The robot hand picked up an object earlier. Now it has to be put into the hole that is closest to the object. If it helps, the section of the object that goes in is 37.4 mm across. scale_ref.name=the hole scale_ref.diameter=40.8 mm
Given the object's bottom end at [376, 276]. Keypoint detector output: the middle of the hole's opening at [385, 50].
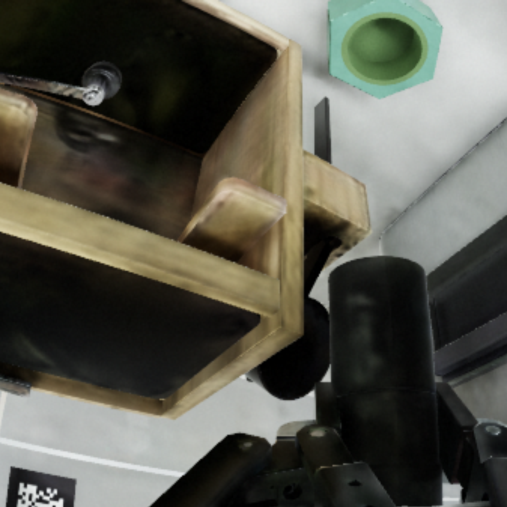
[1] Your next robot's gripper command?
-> Tilt the object's back end 3° right and 11° closer to the camera, pivoting on its leading end. Move the object 23 mm right and 22 mm closer to the camera. Then push it straight in.

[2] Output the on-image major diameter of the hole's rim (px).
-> 75

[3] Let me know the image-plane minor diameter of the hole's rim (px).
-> 62

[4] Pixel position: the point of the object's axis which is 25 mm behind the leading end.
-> [380, 339]

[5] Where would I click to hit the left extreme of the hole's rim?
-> [348, 56]

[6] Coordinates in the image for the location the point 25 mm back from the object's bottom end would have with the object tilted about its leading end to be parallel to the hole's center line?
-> [382, 334]

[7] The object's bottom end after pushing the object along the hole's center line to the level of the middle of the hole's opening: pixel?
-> [351, 89]
